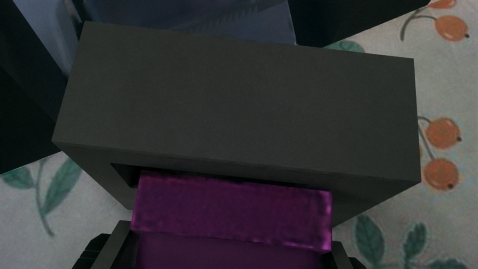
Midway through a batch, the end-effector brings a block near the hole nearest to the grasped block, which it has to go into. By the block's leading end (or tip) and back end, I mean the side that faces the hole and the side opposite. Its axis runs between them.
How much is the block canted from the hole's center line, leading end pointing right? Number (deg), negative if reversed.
0

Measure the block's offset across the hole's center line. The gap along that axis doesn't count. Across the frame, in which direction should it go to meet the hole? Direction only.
left
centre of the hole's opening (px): (211, 186)
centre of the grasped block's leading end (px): (234, 192)
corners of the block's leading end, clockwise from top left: (140, 169), (333, 191), (311, 210), (152, 192)
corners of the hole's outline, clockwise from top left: (109, 162), (313, 185), (293, 205), (130, 187)
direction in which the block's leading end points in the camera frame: [0.10, -0.92, 0.37]
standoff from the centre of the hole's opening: 0.2 cm
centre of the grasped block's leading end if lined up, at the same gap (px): (211, 190)
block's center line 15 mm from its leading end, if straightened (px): (230, 234)
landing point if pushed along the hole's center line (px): (235, 187)
